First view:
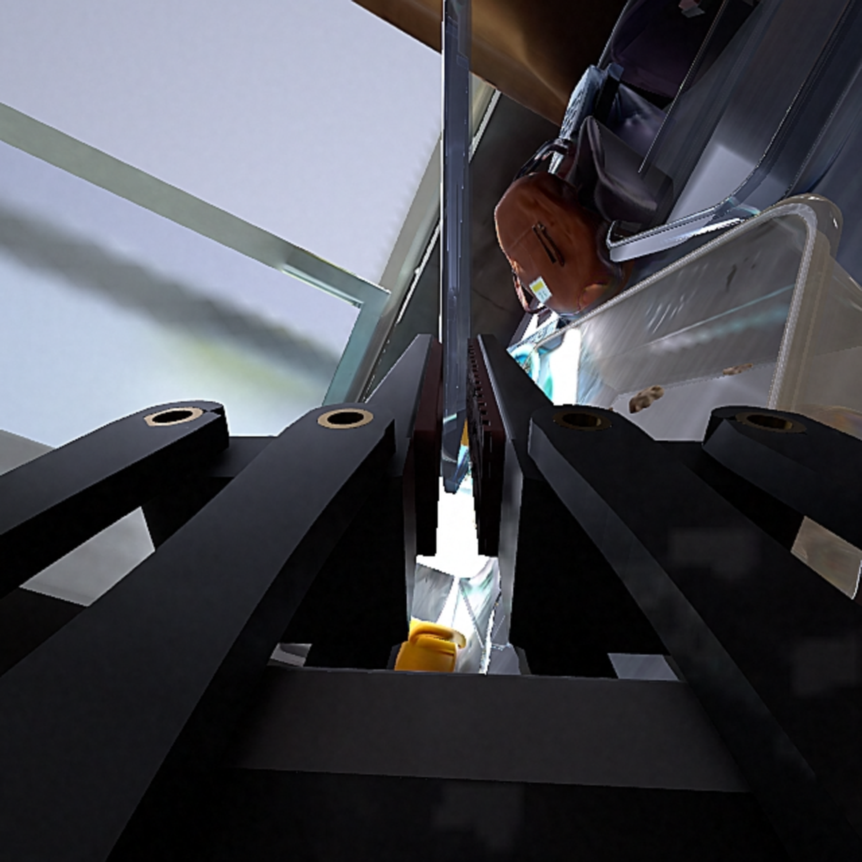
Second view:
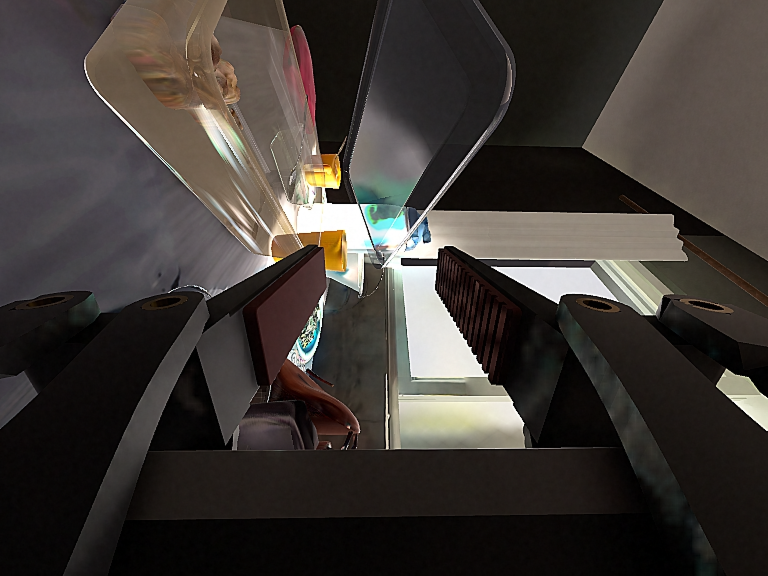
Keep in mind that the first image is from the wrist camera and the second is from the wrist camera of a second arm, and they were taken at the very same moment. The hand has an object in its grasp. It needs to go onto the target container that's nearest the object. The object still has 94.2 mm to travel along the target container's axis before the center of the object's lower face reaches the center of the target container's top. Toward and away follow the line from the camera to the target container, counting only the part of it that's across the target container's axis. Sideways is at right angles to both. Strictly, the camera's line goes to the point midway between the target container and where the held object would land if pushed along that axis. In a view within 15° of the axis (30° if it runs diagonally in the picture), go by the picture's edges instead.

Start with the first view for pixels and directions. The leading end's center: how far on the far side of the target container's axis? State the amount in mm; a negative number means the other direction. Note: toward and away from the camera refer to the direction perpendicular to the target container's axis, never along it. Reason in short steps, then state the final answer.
The first view: leading end at (461, 331), target container at (578, 417)
The second view: leading end at (383, 149), target container at (297, 151)
Let g be the gap along the axis, d the offset away from the first view's camera, and s the offset downward in the first view
s ≈ -16.5 mm
In the first view it looks 78.9 mm out along the axis: 0.88 g + 0.47 d + 0.02 s = 78.9
In the second view it looks -3.2 mm across the axis (down is positive): 0.95 d - 0.32 s = -3.2
Solving: g = 94.8 mm, d = -8.9 mm
=> -8.9
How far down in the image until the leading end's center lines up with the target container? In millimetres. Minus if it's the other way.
16.5
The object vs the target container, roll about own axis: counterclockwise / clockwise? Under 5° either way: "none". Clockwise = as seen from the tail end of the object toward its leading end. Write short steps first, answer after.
Across its leading end, its midline runs from (460, 488) to (462, 194)
Matched to the target container, that would run from (460, 488) to (462, 189)
So it's rolled about 3° counterclockwise
=> none
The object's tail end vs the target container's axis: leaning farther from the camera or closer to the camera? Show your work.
If it were straight, the object would be seen about 81° from end-on
It's seen about 89° from end-on
Its tail end leans 89 - 81 = 8° farther from the camera, so its leading end points closer to the camera
=> Farther
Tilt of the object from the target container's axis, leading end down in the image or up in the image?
Up
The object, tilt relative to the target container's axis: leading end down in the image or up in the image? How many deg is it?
Up, 25°
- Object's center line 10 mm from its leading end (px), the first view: (444, 331)
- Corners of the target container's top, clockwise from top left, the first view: (529, 346), (844, 160), (731, 638), (465, 525)
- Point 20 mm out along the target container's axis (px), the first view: (551, 405)
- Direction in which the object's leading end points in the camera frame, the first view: [1.00, 0.01, -0.05]
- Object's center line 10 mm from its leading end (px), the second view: (392, 149)
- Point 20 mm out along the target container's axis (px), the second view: (315, 151)
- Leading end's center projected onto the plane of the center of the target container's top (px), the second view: (291, 147)
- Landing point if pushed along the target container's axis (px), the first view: (597, 396)
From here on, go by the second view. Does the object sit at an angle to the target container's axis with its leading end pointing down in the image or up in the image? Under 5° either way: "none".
none
